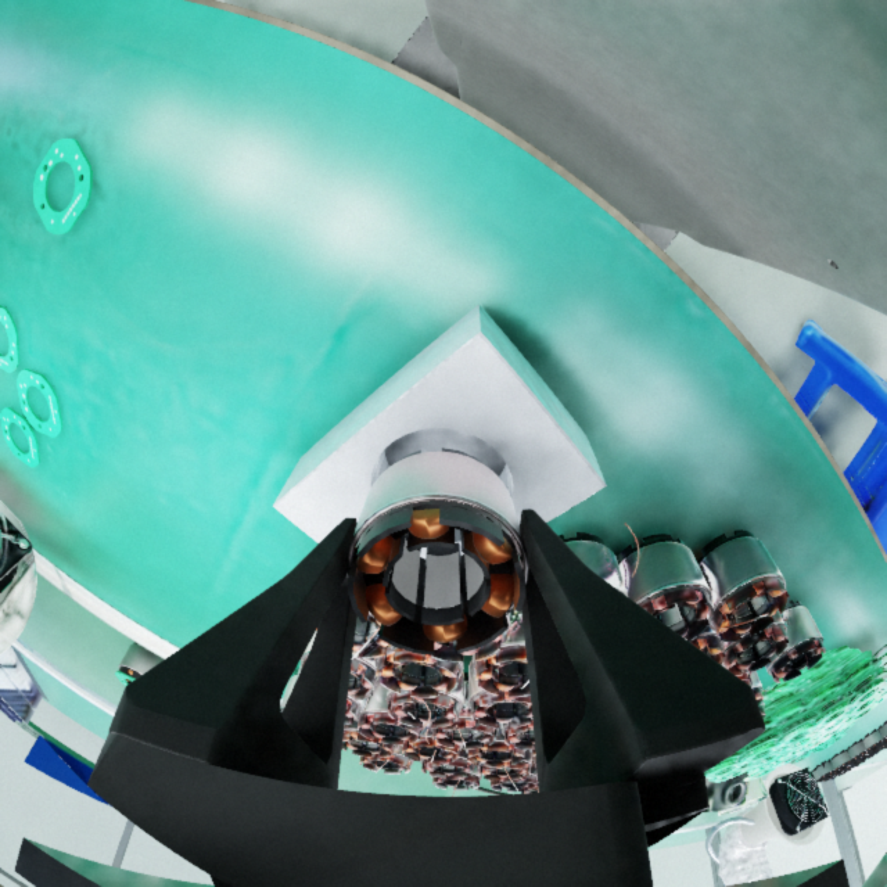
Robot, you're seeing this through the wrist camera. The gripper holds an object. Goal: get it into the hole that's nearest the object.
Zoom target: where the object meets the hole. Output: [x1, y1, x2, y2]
[250, 360, 610, 720]
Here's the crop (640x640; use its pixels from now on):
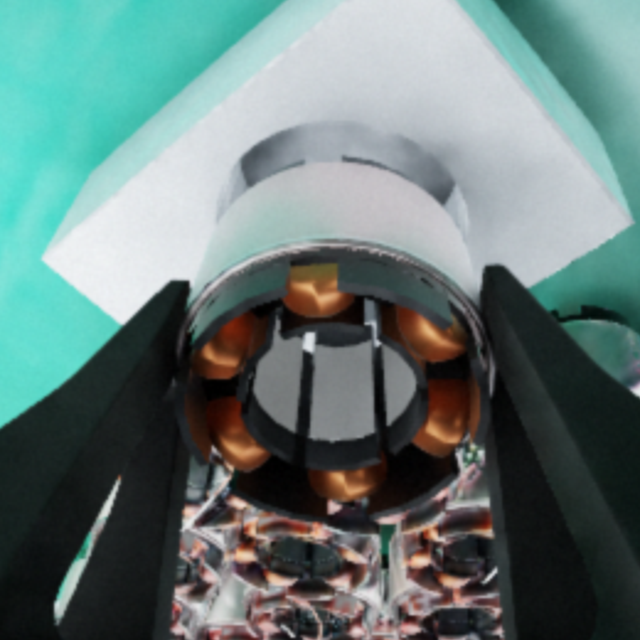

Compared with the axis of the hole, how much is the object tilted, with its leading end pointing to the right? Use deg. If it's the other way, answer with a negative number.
-2
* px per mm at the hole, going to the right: 5.5
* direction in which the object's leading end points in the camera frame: [0.01, -0.34, 0.94]

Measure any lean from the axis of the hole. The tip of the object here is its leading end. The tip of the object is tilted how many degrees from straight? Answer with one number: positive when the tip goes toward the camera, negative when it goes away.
-11°

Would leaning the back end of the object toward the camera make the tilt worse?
Yes
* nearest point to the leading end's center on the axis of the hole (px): (337, 265)
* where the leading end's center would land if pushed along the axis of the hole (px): (341, 232)
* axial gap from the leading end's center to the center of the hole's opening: 10 mm
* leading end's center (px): (337, 265)
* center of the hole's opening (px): (340, 231)
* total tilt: 12°
